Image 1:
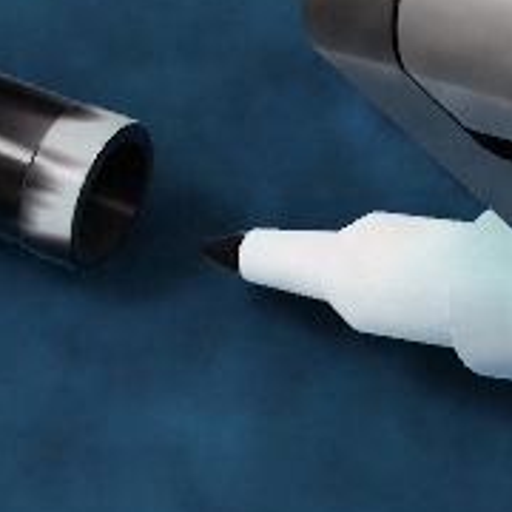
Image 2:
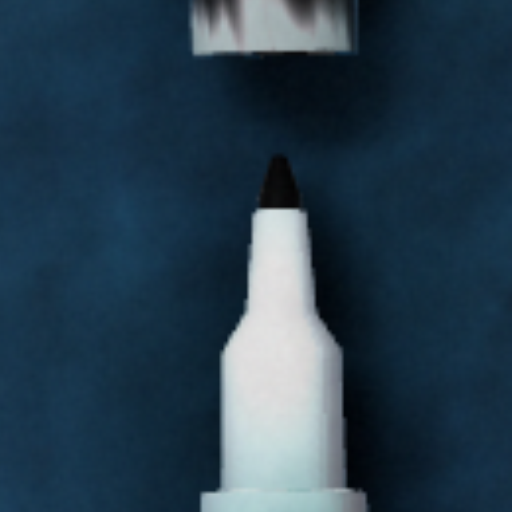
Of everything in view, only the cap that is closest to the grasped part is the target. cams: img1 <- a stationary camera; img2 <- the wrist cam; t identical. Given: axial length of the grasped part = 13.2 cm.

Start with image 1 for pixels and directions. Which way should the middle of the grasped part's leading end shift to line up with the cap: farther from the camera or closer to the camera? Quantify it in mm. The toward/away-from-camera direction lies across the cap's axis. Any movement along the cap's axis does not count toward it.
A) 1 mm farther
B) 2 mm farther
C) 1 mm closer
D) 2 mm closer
D
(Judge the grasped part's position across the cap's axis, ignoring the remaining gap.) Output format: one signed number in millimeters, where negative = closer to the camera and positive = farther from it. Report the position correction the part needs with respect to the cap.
-2
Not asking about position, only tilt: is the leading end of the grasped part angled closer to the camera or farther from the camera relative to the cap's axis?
farther
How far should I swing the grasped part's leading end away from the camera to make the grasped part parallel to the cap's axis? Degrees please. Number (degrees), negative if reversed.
-14.6
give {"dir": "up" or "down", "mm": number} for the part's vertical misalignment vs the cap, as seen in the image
{"dir": "down", "mm": 1}
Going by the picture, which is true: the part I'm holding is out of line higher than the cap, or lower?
lower
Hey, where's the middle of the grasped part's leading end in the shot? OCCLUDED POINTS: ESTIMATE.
(205, 248)
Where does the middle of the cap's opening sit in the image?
(113, 198)
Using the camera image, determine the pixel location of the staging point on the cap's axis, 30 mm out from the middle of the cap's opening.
(377, 303)
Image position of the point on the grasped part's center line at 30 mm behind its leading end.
(458, 284)
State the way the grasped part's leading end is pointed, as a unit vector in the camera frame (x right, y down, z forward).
[-0.80, -0.14, 0.59]
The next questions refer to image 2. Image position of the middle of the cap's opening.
(274, 53)
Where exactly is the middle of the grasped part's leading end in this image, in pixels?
(279, 157)
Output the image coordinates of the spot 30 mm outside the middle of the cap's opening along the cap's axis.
(280, 350)
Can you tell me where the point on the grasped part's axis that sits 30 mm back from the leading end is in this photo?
(283, 452)
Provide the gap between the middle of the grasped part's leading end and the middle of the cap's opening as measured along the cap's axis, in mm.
10 mm
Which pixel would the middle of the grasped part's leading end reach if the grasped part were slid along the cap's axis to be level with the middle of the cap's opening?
(277, 54)
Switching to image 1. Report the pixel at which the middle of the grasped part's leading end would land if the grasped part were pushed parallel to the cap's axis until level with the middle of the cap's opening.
(115, 212)
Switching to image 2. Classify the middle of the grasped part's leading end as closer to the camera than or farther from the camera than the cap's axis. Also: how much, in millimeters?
farther, 2 mm
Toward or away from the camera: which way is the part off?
Away from the camera
